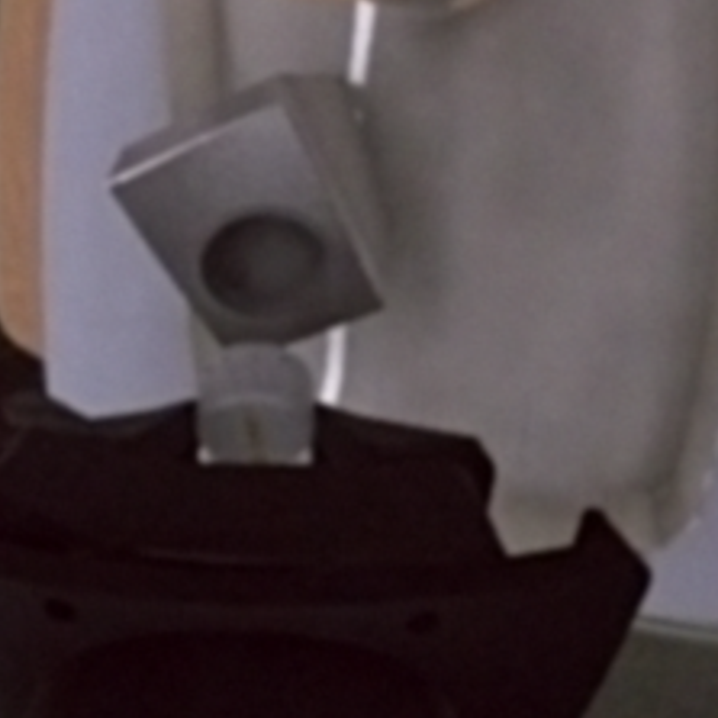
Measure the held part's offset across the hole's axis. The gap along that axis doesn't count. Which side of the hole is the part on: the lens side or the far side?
the far side

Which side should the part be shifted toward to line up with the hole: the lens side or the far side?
the lens side

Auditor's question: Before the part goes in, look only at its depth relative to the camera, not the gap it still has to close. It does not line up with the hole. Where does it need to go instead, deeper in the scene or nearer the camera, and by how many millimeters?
Nearer the camera, 22.8 mm

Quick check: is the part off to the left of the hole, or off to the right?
It's off to the left.

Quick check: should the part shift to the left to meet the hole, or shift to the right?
It should shift to the right.
